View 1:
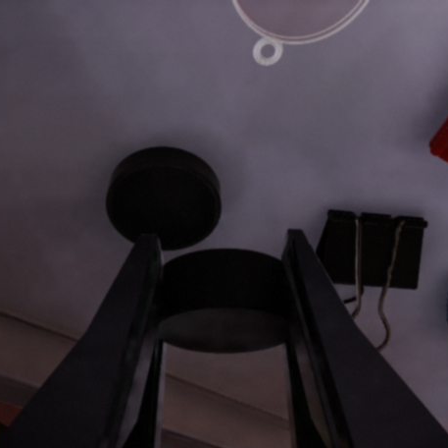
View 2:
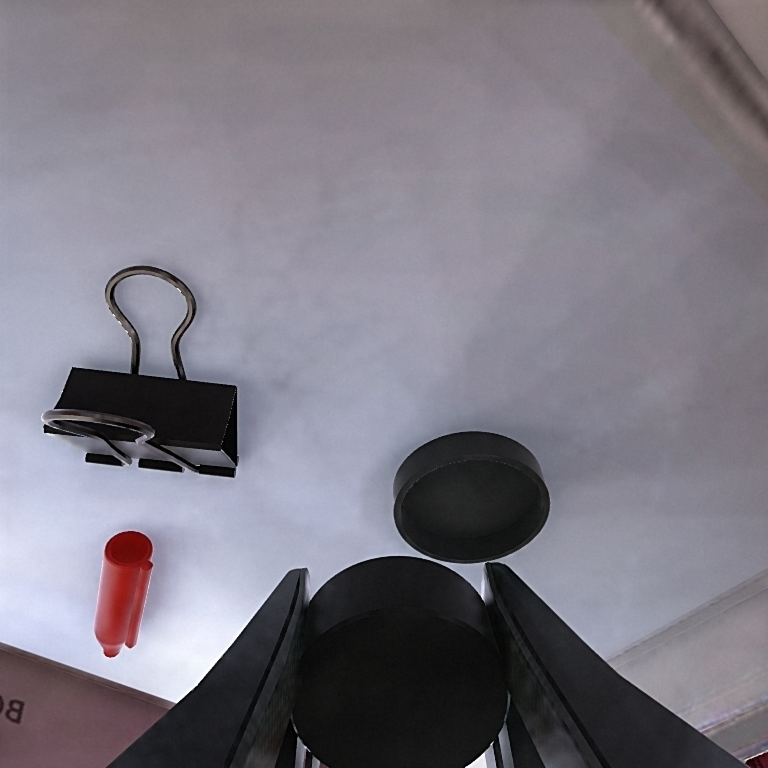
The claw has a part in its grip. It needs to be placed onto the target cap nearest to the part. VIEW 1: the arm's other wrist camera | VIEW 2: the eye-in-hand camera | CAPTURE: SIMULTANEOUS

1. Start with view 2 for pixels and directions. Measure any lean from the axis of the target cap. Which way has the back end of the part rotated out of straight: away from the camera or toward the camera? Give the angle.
Toward the camera, 18°
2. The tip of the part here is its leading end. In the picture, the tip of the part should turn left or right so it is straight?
right
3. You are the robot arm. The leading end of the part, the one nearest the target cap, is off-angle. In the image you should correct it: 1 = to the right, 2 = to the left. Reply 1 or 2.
1
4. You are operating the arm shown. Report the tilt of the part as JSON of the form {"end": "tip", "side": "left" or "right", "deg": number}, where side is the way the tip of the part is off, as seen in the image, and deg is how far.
{"end": "tip", "side": "left", "deg": 3}
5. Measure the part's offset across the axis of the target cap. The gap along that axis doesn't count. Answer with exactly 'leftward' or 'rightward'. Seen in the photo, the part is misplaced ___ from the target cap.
leftward
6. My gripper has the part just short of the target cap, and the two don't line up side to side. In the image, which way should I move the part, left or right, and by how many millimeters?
Right, 16 mm
